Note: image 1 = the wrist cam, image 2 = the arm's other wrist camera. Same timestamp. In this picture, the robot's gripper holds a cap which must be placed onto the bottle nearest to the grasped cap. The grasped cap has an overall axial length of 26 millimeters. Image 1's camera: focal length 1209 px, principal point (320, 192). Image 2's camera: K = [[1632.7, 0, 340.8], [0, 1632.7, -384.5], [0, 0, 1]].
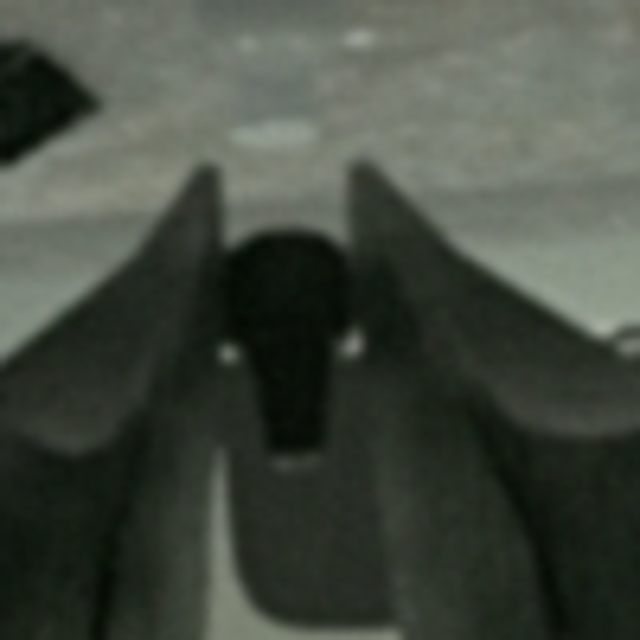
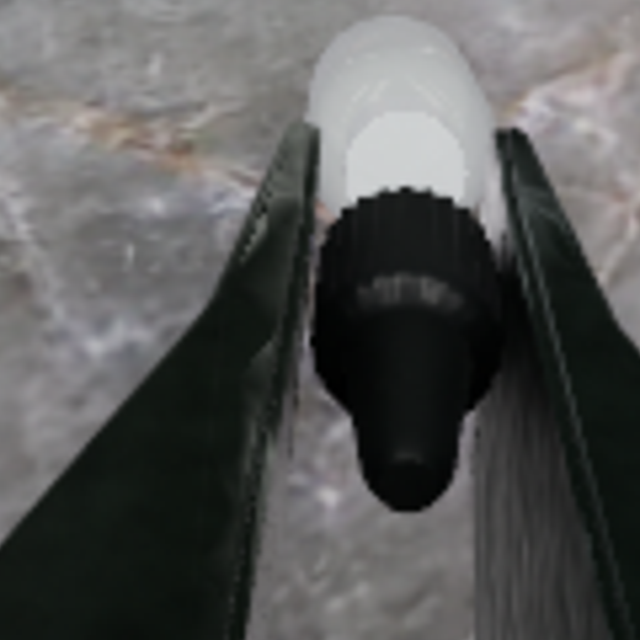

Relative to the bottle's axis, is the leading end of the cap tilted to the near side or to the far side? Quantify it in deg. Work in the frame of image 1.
Far side, 20 deg

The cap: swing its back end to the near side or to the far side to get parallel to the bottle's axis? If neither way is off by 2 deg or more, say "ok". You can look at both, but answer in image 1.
Far side

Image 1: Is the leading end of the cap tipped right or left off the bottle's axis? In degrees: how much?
0 deg

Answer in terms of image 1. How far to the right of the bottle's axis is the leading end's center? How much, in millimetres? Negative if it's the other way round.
0

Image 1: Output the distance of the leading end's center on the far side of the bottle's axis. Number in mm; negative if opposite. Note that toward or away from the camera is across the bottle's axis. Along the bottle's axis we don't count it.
-4

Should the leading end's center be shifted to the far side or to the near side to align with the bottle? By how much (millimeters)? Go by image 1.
Far side, 4 mm
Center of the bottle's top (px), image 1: (276, 136)
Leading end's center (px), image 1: (284, 258)
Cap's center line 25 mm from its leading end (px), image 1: (296, 456)
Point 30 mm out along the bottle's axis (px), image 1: (288, 374)
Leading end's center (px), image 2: (406, 265)
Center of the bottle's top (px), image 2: (405, 174)
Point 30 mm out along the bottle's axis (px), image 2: (420, 257)
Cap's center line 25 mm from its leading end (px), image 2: (408, 481)
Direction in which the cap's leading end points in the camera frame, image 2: [0.03, -0.22, 0.98]
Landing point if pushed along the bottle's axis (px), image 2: (399, 219)
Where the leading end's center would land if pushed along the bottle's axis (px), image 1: (277, 127)
